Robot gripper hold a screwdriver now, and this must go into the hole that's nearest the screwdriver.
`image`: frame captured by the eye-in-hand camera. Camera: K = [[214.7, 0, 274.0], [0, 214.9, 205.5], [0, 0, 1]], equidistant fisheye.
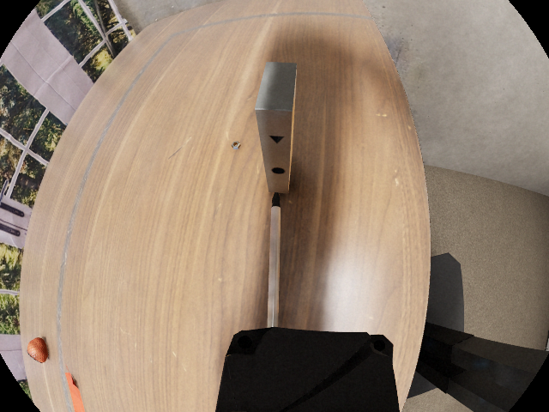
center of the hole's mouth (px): x=278, y=170
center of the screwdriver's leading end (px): x=276, y=192
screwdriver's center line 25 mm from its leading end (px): x=275, y=229
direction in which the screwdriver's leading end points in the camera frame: [0.03, -0.91, 0.41]
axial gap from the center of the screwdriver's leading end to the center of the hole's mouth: 19.8 mm
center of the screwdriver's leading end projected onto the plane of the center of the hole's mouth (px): x=279, y=166
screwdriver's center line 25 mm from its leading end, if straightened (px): x=271, y=229
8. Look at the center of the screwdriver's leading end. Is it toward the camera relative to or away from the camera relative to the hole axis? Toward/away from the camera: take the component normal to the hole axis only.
toward
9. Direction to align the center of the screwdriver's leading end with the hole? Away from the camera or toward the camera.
away
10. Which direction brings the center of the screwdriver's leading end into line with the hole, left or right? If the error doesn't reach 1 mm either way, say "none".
none
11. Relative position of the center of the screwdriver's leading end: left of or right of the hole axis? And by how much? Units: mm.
0.5 mm right
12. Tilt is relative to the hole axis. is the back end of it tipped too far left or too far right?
right
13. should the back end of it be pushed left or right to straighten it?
left
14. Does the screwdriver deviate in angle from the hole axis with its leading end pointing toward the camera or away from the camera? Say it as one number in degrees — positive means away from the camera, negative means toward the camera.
6
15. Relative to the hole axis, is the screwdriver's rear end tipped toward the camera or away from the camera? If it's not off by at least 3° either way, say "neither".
toward
